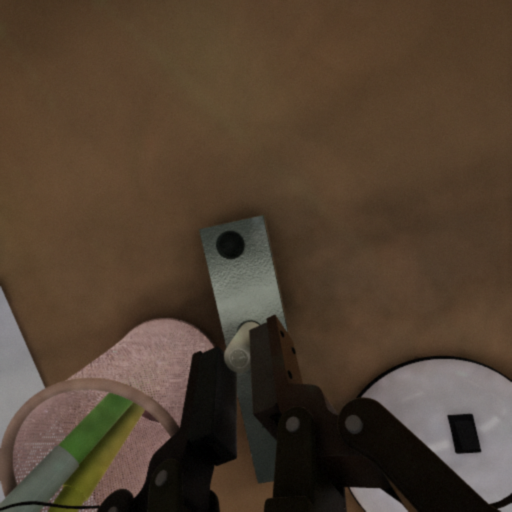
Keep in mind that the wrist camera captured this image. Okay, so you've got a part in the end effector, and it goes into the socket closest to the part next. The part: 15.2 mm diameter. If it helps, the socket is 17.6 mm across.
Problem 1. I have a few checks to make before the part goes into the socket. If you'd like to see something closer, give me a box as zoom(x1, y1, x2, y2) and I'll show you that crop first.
zoom(210, 290, 310, 390)
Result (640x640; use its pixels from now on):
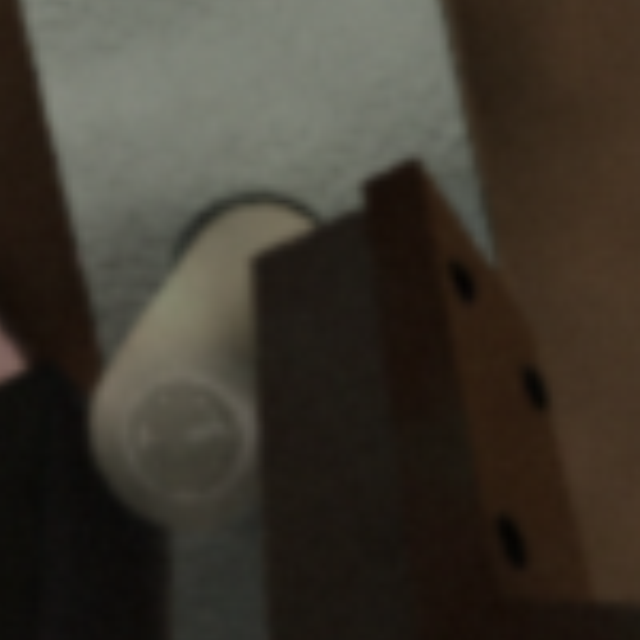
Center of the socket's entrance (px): (257, 280)
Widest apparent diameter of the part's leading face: 164 px
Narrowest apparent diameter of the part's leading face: 156 px
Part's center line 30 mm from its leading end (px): (205, 395)
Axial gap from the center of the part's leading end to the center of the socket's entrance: 8.8 mm
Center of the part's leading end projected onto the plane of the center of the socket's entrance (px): (271, 250)
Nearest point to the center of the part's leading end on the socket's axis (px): (250, 313)
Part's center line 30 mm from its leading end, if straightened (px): (237, 418)

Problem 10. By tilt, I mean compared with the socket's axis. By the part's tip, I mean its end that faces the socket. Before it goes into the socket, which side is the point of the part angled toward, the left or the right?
It's angled toward the right.

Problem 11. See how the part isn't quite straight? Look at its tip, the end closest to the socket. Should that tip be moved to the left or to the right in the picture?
Left

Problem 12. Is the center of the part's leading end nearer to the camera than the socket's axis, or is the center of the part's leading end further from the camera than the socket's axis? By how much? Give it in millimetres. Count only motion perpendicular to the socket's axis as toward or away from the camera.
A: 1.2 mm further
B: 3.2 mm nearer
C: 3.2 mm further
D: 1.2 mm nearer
B

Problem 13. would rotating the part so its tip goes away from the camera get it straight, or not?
no
